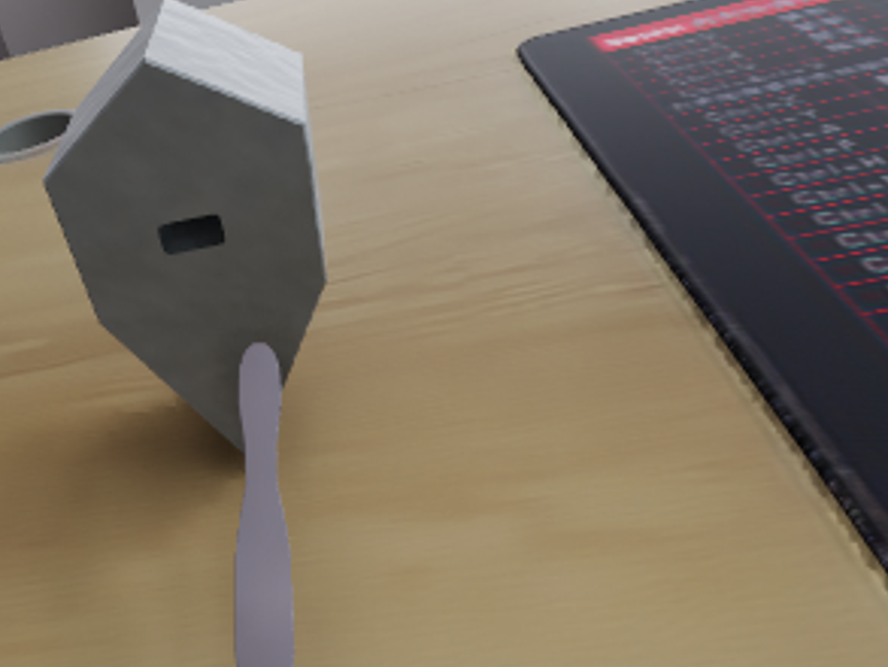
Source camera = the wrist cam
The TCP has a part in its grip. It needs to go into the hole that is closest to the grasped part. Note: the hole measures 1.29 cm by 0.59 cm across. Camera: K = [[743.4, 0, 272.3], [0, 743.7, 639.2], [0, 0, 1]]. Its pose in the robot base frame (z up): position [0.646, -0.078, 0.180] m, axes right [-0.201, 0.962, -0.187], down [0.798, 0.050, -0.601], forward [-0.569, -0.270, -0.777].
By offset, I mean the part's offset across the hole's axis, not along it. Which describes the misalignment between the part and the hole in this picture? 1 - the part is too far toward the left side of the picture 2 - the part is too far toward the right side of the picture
2

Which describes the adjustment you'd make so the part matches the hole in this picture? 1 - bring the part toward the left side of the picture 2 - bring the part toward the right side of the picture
1

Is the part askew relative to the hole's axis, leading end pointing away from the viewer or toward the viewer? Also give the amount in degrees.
11.1° toward

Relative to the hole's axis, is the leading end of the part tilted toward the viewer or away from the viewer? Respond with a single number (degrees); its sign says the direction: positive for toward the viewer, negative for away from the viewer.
+11.1

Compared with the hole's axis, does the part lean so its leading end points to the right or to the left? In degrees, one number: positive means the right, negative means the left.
-3.2

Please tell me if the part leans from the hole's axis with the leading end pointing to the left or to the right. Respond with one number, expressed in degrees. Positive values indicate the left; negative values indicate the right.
+3.2

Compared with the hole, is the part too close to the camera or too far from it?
Too far

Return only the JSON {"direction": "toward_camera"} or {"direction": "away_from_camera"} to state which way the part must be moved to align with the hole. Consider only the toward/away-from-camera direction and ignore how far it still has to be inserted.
{"direction": "toward_camera"}

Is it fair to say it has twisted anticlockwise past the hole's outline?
No

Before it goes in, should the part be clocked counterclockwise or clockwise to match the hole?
counterclockwise

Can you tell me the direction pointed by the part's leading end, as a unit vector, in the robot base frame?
[-0.96, -0.19, 0.20]

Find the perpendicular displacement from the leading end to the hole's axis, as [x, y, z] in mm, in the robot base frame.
[2.2, -10.7, 14.4]

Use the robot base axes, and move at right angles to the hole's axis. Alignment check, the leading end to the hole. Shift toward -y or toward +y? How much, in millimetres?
10.7 mm -y

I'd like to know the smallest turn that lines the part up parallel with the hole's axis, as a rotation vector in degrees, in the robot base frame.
[2, -11, 1]

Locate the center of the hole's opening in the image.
(191, 234)

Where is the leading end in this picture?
(258, 343)

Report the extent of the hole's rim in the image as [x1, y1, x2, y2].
[155, 212, 226, 255]

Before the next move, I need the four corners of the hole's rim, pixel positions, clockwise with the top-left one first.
(155, 226), (219, 212), (226, 243), (165, 255)

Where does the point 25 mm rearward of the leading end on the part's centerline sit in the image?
(260, 443)

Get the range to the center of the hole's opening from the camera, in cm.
16.9 cm

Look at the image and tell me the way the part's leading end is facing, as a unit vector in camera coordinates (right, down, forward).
[-0.02, -0.90, 0.44]

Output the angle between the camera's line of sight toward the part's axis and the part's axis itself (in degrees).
42.0

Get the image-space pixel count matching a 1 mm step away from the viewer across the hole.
5.2

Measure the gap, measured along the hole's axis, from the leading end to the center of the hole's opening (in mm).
18.9

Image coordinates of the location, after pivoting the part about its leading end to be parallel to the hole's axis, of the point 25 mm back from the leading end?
(256, 422)
